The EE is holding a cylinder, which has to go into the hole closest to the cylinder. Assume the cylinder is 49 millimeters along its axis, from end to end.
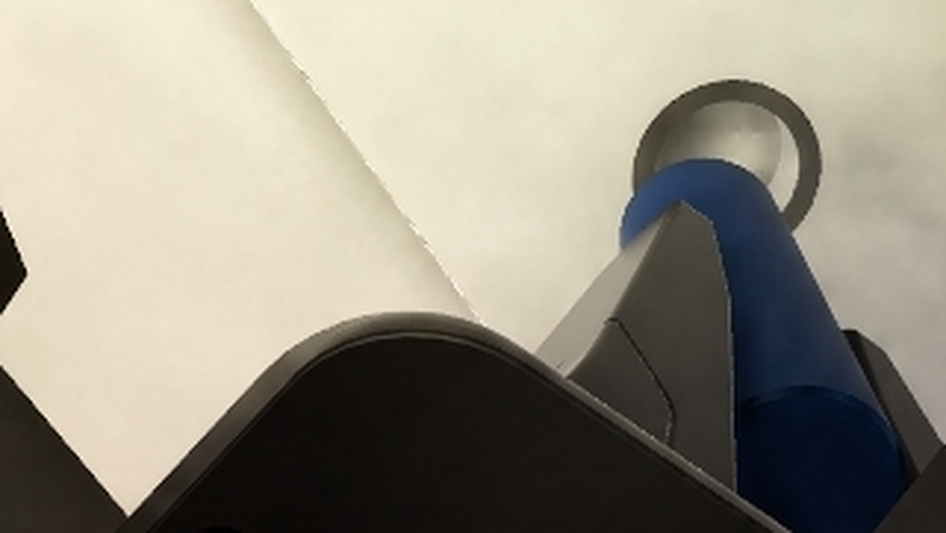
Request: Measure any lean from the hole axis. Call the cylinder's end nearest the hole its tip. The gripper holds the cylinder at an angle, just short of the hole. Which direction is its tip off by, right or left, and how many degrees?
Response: Right, 4 degrees
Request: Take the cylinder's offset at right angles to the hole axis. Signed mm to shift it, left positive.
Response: -8.0 mm
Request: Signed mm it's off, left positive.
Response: 8.0 mm
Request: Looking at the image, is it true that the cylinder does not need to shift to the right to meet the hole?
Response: No
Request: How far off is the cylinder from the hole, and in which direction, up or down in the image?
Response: 1.7 mm up
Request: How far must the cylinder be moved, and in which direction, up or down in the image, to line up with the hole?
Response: 1.7 mm down
